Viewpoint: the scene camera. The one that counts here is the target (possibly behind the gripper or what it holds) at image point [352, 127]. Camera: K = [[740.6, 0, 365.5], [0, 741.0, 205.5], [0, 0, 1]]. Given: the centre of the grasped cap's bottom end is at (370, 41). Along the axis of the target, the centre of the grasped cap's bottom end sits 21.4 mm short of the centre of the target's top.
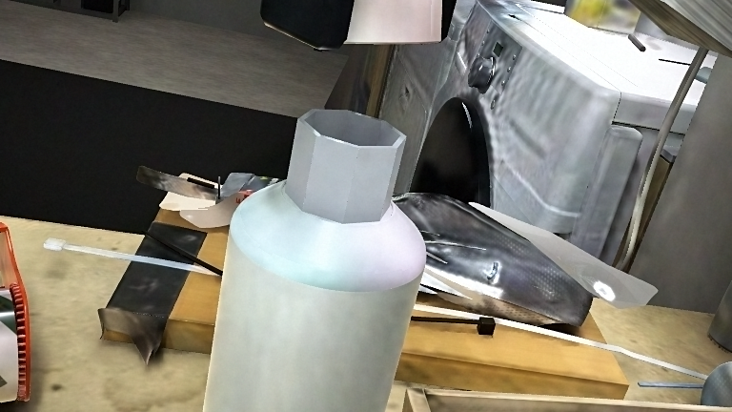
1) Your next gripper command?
Tilt the grasped cap's upper end 11.5° right and 10.0° to the near side, pivoting on its leading end. Then slide it straight on.
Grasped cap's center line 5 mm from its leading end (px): (370, 19)
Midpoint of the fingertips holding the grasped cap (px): (355, 36)
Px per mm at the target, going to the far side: 1.3
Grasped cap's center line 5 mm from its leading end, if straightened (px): (374, 19)
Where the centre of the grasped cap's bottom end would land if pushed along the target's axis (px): (352, 128)
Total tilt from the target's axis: 15.2°
